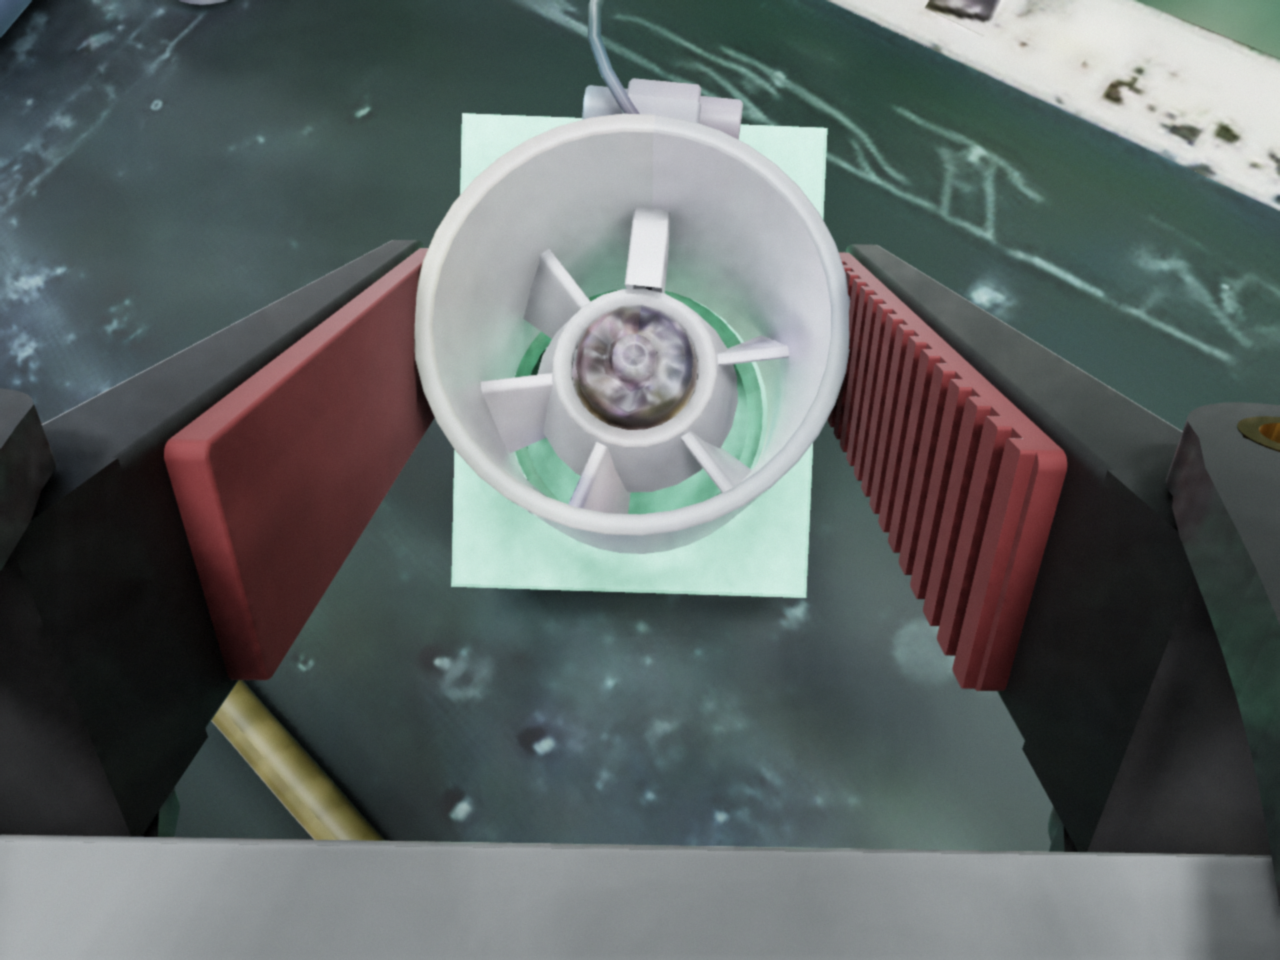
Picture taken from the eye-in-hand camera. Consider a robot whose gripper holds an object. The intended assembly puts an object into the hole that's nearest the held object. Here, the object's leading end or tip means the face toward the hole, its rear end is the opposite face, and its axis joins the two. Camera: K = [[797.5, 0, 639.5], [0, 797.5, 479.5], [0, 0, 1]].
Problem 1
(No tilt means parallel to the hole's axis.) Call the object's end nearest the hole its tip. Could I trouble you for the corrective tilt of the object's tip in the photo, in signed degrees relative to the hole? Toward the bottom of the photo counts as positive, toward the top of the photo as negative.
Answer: -11°
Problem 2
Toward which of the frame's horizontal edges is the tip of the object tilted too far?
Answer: Toward the bottom edge
